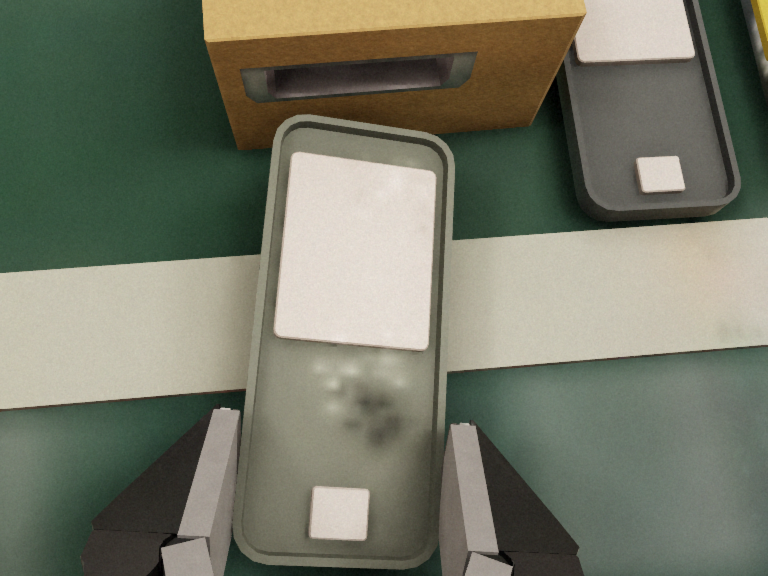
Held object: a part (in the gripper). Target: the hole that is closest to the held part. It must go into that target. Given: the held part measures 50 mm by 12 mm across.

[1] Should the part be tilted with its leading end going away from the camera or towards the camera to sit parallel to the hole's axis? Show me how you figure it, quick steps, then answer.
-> If it were straight, the part would be seen about 61° from end-on
It's seen about 64° from end-on
Its tail end leans 64 - 61 = 3° away from the camera, so its leading end points towards the camera
Final answer: Away

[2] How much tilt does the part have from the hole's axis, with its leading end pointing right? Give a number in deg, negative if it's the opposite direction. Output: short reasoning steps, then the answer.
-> Leading end at (364, 132)
50 mm back along its center line: (352, 306)
If it were straight, that would be at (386, 303)
The difference has a component of 34.6 px left
At about 3.81 px/mm, that's 34.6 / 3.81 = 9.1 mm
Its tail end leans asin(9.1 / 50) = 10° that way, so its leading end points right
Final answer: 10

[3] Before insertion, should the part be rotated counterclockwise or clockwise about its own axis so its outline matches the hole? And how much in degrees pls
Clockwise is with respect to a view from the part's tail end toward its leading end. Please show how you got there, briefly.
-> Across its leading end, its midline runs from (291, 121) to (435, 142)
Matched to the hole, that would run from (291, 126) to (438, 138)
So it's rolled about 9° clockwise
Final answer: 9° counterclockwise

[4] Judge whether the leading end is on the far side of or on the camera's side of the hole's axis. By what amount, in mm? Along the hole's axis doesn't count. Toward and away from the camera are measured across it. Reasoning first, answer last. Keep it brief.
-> Leading end at (364, 132), hole at (359, 78)
Gap along the axis ≈ 14.7 mm
Pushed straight in, it lands at (359, 86)
Its miss has a component of 7.9 px away from the camera
Scale that way ≈ 1.96 px/mm
Offset = 7.9 / 1.96 = 4.0 mm
Final answer: 4.0 mm to the far side

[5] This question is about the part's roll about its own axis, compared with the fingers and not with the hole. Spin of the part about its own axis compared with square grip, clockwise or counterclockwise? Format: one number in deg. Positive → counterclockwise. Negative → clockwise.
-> -7

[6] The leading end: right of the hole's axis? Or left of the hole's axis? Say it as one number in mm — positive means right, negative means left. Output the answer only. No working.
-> -0.5

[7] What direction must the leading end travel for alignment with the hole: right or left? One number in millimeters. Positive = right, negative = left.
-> 0.5
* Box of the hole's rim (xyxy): [264, 56, 454, 97]
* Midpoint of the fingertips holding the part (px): (342, 451)
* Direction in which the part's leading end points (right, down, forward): [0.06, -0.97, 0.24]
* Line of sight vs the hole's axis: 57°
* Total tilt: 11°
